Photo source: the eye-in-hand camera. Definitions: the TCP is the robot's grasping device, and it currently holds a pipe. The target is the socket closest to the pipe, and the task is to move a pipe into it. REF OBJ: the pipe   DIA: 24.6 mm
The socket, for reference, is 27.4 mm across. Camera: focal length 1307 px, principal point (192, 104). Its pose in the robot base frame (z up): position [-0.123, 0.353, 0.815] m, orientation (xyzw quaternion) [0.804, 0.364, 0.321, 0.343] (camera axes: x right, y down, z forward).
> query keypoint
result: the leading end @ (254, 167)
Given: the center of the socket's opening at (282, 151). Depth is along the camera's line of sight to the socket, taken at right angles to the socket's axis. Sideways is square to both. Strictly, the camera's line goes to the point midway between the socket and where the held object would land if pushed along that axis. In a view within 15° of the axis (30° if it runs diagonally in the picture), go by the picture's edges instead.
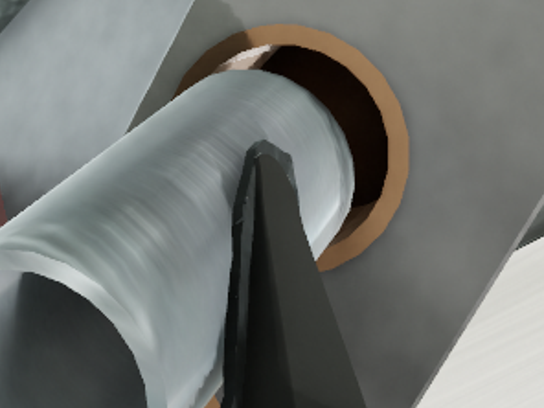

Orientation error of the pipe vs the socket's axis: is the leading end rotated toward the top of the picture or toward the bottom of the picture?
Up
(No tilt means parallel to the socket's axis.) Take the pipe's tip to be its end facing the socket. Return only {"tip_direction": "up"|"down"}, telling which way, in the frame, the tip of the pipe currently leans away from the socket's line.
{"tip_direction": "up"}
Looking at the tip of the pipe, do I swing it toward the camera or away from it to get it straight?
Away
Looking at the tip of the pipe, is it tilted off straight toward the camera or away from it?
Toward
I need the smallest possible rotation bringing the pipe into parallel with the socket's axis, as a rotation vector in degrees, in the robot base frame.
[-6, -7, -9]
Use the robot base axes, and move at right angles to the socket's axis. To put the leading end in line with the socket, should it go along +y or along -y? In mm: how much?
0.4 mm +y
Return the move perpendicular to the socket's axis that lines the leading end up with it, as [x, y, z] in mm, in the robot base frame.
[0.0, 0.4, 0.0]
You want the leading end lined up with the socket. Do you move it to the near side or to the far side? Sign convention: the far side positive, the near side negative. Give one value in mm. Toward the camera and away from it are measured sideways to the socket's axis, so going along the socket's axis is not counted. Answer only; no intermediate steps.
-0.4
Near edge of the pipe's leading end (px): (337, 120)
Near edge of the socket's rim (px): (372, 95)
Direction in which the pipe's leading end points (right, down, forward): [0.39, -0.30, 0.87]
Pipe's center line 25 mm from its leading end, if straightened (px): (191, 206)
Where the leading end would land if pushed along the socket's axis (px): (279, 152)
